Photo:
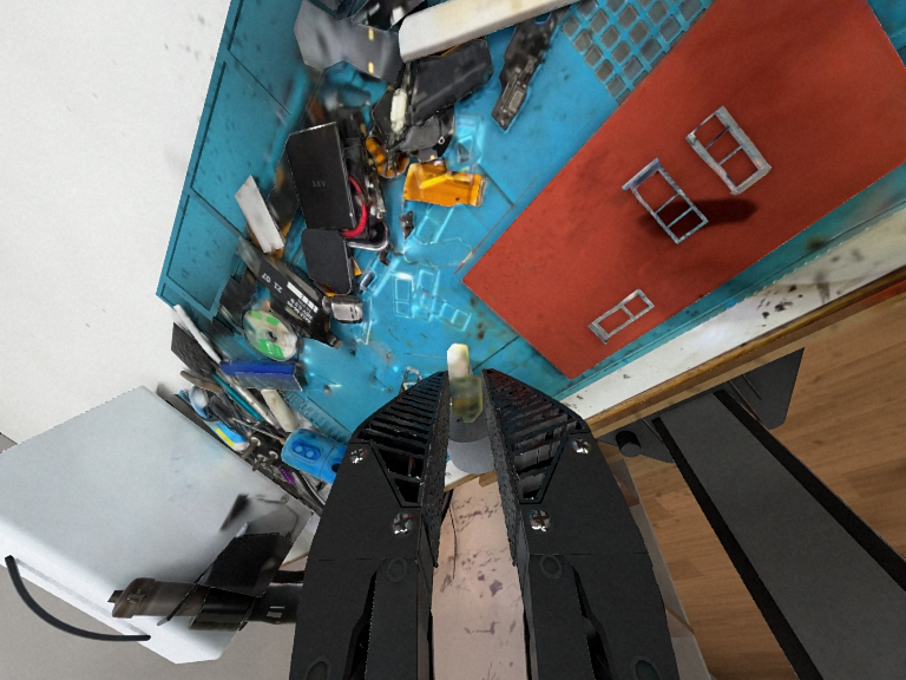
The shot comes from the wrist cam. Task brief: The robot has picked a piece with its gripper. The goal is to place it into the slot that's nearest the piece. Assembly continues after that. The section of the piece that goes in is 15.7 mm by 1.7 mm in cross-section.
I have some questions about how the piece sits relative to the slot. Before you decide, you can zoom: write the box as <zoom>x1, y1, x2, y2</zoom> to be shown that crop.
<zoom>370, 300, 540, 470</zoom>
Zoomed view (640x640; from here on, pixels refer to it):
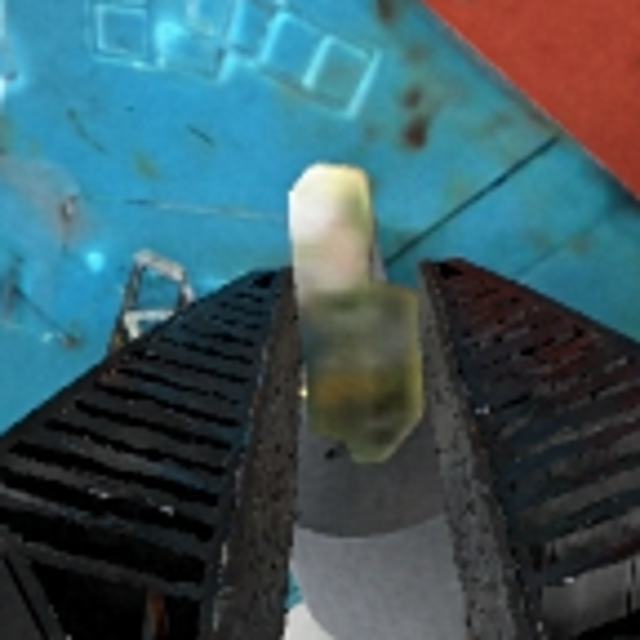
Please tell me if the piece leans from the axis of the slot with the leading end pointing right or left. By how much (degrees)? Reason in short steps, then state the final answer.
Leading end at (376, 460)
30 mm back along its center line: (334, 275)
If it were straight, that would be at (315, 272)
The difference has a component of 17.5 px right
At about 8.19 px/mm, that's 17.5 / 8.19 = 2.1 mm
Its rear end leans asin(2.1 / 30) = 4° that way, so its leading end points left
Answer: left, 4 deg
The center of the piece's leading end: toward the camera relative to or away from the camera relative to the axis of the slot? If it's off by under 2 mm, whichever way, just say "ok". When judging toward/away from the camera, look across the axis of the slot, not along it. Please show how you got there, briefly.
Leading end at (376, 460), slot at (381, 441)
Gap along the axis ≈ 1.0 mm
Pushed straight in, it lands at (378, 466)
Its miss has a component of 22.8 px toward the camera
Scale that way ≈ 4.79 px/mm
Offset = 22.8 / 4.79 = 4.8 mm
Answer: toward
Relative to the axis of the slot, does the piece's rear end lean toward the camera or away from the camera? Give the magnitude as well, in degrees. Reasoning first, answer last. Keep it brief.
If it were straight, the piece would be seen about 51° from end-on
It's seen about 47° from end-on
Its rear end leans 51 - 47 = 4° toward the camera, so its leading end points away from the camera
Answer: toward, 4 deg
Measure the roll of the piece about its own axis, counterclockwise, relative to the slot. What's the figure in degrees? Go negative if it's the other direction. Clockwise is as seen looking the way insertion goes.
+1
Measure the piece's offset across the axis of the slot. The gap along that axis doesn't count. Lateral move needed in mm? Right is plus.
1.4 mm
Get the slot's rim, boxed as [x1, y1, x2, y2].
[324, 424, 438, 459]
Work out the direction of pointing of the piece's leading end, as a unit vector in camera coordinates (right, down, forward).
[0.20, 0.88, 0.43]
